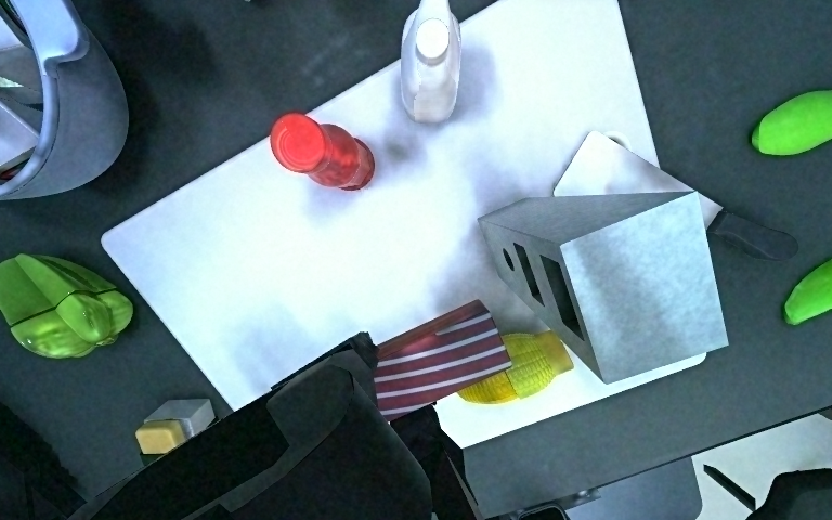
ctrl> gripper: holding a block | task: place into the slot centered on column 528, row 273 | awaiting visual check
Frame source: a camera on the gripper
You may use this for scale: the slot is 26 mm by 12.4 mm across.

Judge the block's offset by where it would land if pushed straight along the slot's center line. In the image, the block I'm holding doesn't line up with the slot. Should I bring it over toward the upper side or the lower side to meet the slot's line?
upper
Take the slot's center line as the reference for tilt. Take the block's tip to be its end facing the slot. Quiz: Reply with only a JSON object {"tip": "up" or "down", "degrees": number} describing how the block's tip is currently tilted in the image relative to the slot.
{"tip": "up", "degrees": 4}
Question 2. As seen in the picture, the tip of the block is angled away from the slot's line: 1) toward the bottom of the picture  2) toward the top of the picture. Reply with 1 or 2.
2
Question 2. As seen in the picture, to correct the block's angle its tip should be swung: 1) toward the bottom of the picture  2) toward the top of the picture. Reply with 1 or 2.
1
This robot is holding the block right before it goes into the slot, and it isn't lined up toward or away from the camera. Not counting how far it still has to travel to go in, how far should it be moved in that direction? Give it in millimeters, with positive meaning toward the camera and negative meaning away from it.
-6.3 mm
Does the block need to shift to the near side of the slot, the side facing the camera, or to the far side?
far
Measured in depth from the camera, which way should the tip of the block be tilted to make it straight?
Toward the camera
